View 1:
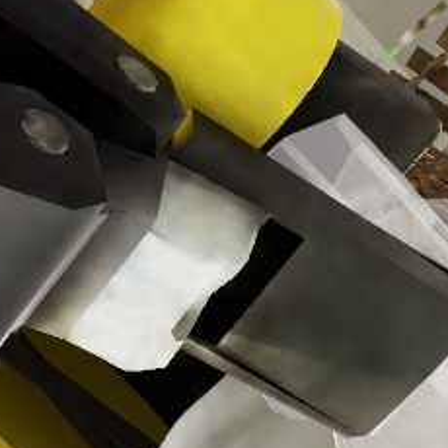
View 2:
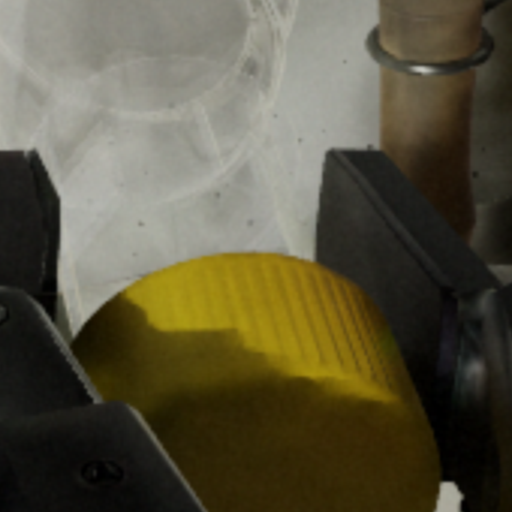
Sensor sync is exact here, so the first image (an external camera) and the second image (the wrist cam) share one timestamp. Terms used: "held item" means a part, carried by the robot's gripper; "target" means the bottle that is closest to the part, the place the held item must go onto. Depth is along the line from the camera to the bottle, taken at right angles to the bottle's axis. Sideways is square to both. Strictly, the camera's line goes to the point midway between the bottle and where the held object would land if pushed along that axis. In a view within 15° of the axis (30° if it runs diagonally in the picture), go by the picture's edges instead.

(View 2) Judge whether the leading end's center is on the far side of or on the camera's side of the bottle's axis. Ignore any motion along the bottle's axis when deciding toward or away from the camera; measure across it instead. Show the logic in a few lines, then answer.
View 2: leading end at (225, 382), bottle at (188, 279)
View 1: leading end at (227, 111), bottle at (265, 205)
Let g be the gap along the axis, d the offset away from view 2's camera, and s the offset to the right in view 2
s ≈ 0.8 mm
In view 2 it looks 10.9 mm out along the axis: 0.68 g + 0.73 d = 10.9
In view 1 it looks 10.6 mm out along the axis: 0.94 g - 0.03 d + 0.35 s = 10.6
Solving: g = 11.1 mm, d = 4.6 mm
So: far side
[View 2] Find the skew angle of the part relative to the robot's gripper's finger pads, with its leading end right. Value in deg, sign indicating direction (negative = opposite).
-1
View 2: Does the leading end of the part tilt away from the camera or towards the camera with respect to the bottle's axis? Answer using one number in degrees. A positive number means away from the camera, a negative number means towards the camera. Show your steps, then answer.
If it were straight, the part would be seen about 47° from end-on
It's seen about 46° from end-on
Its back end leans 47 - 46 = 1° towards the camera, so its leading end points away from the camera
So: 1
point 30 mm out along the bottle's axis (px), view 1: (81, 21)
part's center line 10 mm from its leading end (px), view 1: (165, 50)
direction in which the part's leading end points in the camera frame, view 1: [0.66, 0.65, 0.37]
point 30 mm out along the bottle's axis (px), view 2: (250, 506)
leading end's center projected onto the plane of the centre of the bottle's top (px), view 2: (204, 307)
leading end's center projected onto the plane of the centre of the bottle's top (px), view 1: (292, 177)
